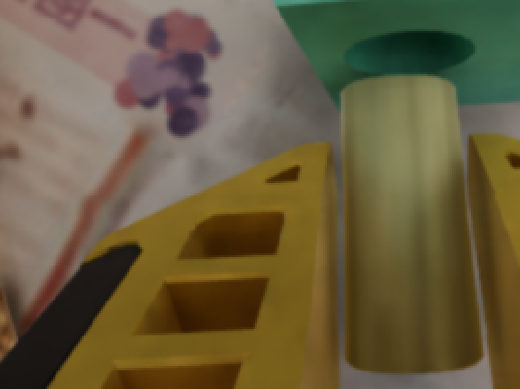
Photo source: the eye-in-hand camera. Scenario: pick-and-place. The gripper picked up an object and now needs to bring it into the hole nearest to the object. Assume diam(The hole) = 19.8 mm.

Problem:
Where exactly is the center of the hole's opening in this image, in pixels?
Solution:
(409, 55)

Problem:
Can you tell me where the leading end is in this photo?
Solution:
(397, 88)

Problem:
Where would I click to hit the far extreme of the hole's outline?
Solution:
(410, 74)

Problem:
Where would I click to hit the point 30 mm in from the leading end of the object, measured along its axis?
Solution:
(410, 297)

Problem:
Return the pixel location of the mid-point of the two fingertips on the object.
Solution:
(400, 156)

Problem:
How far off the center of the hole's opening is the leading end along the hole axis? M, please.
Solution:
0.0018 m

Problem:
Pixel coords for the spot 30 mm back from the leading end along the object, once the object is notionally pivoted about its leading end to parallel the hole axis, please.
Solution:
(412, 298)

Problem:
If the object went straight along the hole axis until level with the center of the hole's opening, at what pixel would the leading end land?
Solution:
(396, 77)

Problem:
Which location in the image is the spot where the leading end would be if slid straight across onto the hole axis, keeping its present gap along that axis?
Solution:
(410, 66)

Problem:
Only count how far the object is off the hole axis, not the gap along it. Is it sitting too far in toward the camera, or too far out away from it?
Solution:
Too far out away from it

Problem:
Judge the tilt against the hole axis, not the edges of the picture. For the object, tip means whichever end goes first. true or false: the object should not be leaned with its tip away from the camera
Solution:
false

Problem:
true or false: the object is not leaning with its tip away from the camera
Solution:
true
